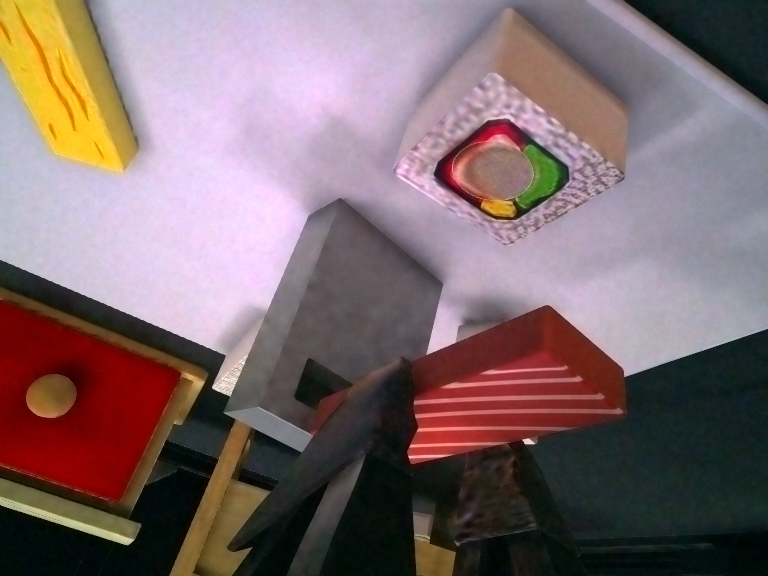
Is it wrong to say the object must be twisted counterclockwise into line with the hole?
No
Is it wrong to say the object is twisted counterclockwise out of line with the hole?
Yes
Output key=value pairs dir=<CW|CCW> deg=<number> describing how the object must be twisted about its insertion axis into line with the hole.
dir=CCW deg=2
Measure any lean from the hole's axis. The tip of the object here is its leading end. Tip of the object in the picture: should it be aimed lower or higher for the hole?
higher
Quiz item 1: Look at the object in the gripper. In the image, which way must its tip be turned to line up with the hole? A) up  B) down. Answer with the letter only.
A
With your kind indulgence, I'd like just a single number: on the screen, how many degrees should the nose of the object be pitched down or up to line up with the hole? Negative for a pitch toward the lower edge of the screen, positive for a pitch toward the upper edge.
+8°
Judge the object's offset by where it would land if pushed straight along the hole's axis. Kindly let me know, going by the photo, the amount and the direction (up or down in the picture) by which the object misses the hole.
Down, 10.9 mm
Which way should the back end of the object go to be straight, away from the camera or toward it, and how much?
Away from the camera, 2 degrees.
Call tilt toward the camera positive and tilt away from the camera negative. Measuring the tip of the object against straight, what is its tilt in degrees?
-2°
